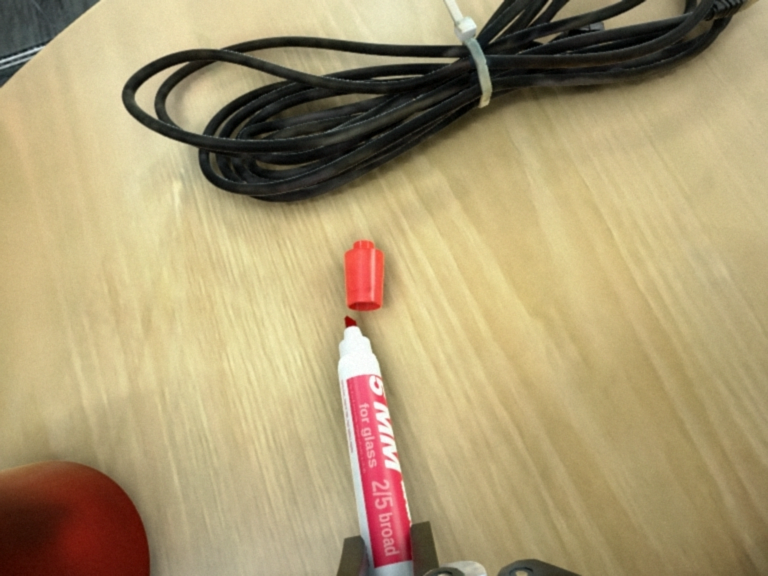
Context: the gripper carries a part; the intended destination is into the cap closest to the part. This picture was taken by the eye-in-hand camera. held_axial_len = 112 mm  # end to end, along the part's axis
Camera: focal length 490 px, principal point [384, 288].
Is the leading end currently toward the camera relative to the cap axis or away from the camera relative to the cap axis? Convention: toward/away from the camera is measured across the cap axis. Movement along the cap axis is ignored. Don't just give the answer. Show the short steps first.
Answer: Leading end at [347, 317], cap at [364, 306]
Gap along the axis ≈ 3.7 mm
Pushed straight in, it lands at [348, 308]
Its miss has a component of 2.6 px away from the camera
Scale that way ≈ 0.68 px/mm
Offset = 2.6 / 0.68 = 3.8 mm
Final answer: Away

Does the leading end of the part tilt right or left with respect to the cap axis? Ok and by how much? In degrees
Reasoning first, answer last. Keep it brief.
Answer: Leading end at [347, 317]
50 mm back along its center line: [367, 430]
If it were straight, that would be at [347, 439]
The difference has a component of 20.0 px right
At about 2.61 px/mm, that's 20.0 / 2.61 = 7.7 mm
Its tail end leans asin(7.7 / 50) = 9° that way, so its leading end points left
Final answer: Left, 9 degrees

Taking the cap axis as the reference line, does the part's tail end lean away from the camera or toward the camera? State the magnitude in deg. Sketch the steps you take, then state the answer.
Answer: If it were straight, the part would be seen about 74° from end-on
It's seen about 59° from end-on
Its tail end leans 74 - 59 = 15° toward the camera, so its leading end points away from the camera
Final answer: Toward, 15 degrees

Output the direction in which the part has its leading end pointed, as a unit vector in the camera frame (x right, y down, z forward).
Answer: [-0.19, -0.81, 0.55]

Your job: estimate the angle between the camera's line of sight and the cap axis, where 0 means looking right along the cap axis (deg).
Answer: 73 degrees
